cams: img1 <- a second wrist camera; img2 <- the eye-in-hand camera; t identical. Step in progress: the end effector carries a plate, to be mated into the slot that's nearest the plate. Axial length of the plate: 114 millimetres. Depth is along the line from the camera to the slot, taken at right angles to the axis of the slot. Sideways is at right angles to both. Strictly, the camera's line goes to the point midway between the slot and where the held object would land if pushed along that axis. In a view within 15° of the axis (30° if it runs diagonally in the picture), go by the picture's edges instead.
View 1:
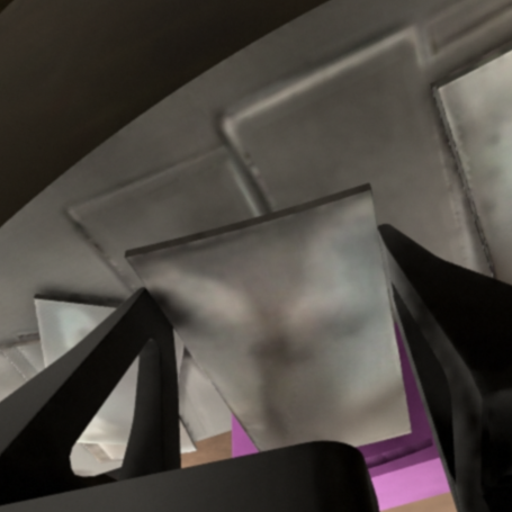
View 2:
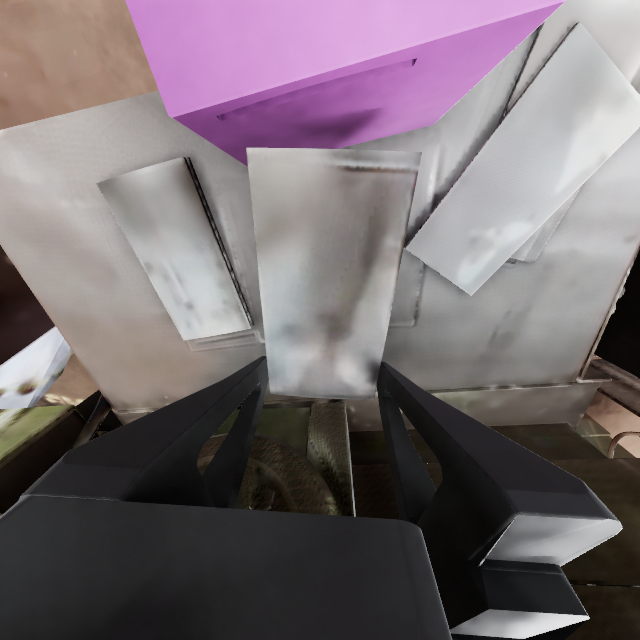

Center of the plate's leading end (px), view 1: x=337, y=446
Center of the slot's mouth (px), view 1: x=361, y=465
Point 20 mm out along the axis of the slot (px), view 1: x=343, y=446
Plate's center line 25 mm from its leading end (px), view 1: x=324, y=415
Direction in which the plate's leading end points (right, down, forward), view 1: [0.25, 0.58, 0.78]
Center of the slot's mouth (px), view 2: x=311, y=90
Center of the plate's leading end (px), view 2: x=333, y=150
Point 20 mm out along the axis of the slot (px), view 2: x=323, y=168
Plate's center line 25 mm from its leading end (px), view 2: x=329, y=229
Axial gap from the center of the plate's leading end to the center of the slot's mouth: 14.8 mm
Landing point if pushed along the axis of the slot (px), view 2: x=325, y=93
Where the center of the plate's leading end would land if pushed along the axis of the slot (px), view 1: x=350, y=459
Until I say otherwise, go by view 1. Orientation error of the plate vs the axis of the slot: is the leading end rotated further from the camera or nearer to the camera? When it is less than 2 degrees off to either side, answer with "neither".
Further
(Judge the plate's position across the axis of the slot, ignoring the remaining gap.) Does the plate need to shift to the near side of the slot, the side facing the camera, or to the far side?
near
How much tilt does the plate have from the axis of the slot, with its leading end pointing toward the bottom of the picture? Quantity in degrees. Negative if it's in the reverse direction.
11
